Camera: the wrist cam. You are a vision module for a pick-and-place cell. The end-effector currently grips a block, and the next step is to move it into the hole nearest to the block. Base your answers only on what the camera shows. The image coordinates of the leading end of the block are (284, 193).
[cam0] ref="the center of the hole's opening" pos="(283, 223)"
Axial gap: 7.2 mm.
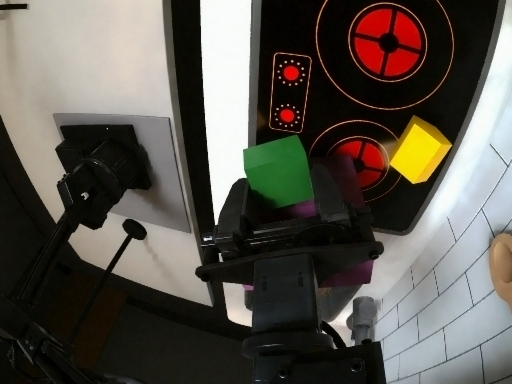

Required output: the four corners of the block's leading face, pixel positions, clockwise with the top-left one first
(257, 189), (306, 176), (314, 198), (260, 212)

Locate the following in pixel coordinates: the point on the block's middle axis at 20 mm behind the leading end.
(278, 171)

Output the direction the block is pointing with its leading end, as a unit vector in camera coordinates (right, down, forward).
[0.28, 0.75, 0.60]

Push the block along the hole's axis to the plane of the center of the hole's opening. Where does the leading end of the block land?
(286, 201)

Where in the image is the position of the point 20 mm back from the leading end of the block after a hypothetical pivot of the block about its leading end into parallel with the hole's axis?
(278, 171)

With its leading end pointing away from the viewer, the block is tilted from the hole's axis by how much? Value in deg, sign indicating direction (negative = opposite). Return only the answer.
0

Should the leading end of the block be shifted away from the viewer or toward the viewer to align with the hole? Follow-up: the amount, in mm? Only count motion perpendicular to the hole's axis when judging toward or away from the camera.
22 mm toward

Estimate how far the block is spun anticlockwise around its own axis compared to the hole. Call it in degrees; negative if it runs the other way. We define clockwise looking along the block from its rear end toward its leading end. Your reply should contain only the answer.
12

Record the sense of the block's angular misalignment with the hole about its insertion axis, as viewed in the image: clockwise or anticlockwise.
anticlockwise

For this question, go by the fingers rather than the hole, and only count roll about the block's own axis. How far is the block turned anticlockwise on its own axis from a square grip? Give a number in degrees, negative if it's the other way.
7

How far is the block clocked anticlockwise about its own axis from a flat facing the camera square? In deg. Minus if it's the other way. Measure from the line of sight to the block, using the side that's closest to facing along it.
-1

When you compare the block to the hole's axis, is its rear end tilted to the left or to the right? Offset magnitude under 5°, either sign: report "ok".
ok

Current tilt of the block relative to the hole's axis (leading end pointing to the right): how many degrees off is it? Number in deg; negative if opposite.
1
